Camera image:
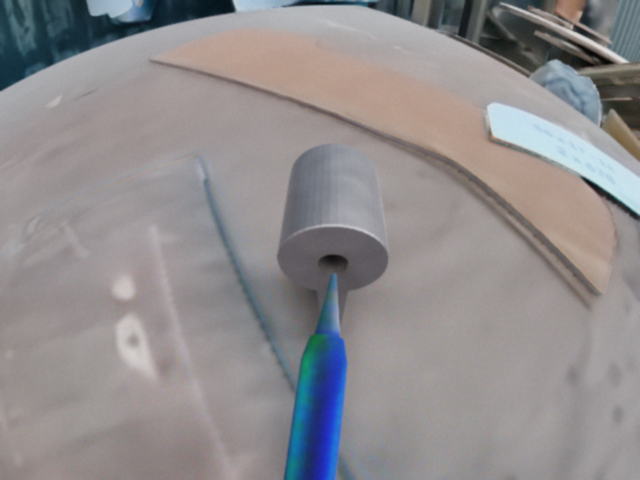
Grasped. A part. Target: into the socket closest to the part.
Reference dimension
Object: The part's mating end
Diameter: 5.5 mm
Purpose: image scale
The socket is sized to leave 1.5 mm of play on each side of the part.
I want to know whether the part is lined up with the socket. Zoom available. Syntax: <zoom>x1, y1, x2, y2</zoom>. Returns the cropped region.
<zoom>270, 220, 430, 380</zoom>
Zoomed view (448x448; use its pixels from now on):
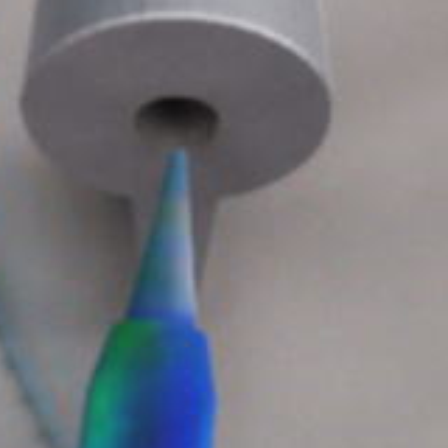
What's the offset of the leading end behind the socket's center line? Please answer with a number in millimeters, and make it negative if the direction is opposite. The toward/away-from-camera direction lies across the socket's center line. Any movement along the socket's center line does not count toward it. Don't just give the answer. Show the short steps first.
Leading end at [178, 153], socket at [176, 123]
Gap along the axis ≈ 2.0 mm
Pushed straight in, it lands at [178, 136]
Its miss has a component of 13.4 px away from the viewer
Scale that way ≈ 5.9 px/mm
Offset = 13.4 / 5.9 = 2.3 mm
So: 2.3
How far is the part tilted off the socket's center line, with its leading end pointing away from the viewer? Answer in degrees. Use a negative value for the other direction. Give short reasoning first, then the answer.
If it were straight, the part would be seen about 56° from end-on
It's seen about 62° from end-on
Its tail end leans 62 - 56 = 6° away from the viewer, so its leading end points toward the viewer
So: -6
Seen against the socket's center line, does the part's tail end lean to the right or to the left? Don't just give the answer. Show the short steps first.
Leading end at [178, 153]
20 mm back along its center line: [156, 350]
If it were straight, that would be at [175, 345]
The difference has a component of 18.3 px to the left
At about 11.52 px/mm, that's 18.3 / 11.52 = 1.6 mm
Its tail end leans asin(1.6 / 20) = 5° that way, so its leading end points to the right
So: left
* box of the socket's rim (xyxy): [133, 96, 220, 147]
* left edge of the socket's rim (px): [132, 122]
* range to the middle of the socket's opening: 8.7 cm
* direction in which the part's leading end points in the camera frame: [0.11, -0.82, 0.56]
